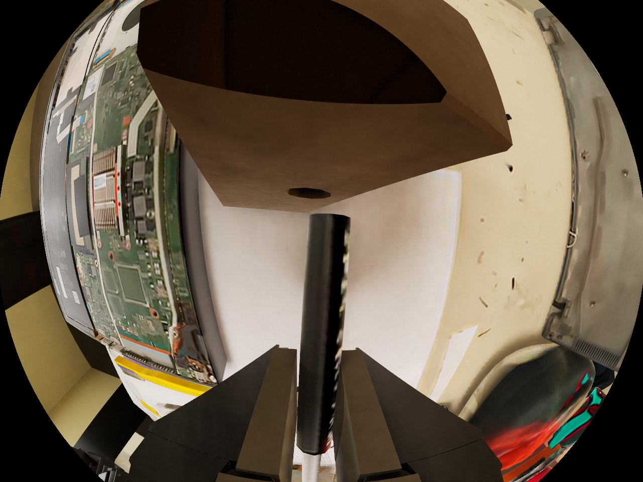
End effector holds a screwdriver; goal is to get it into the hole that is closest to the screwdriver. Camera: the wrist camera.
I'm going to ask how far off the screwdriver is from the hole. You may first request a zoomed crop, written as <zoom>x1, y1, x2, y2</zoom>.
<zoom>170, 140, 440, 410</zoom>
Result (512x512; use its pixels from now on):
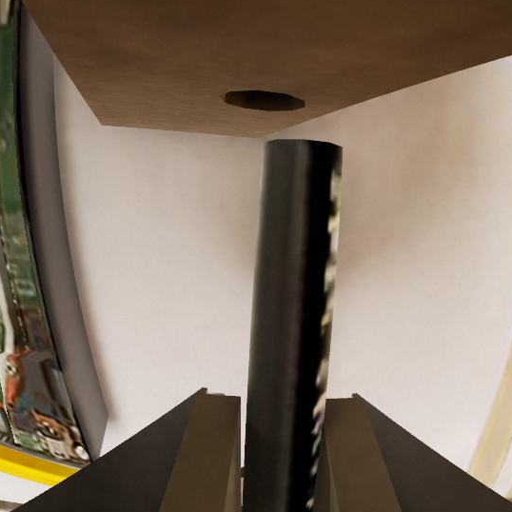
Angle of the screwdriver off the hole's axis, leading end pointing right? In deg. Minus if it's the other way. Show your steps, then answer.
Leading end at [304, 144]
50 mm back along its center line: [280, 497]
If it were straight, that would be at [279, 500]
The difference has a component of 1.5 px right
At about 6.93 px/mm, that's 1.5 / 6.93 = 0.2 mm
Its rear end leans asin(0.2 / 50) = 0° that way
=> 0
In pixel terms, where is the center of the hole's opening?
[264, 101]
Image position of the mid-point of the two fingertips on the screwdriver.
[276, 473]
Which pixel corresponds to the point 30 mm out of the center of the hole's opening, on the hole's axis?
[249, 347]
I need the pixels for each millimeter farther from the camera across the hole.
1.8
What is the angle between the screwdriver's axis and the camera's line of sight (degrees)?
84
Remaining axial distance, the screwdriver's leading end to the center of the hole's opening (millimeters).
4.9 mm
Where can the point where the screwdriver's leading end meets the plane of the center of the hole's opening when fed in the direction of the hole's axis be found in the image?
[306, 103]
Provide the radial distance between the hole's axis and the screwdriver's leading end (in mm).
5.1
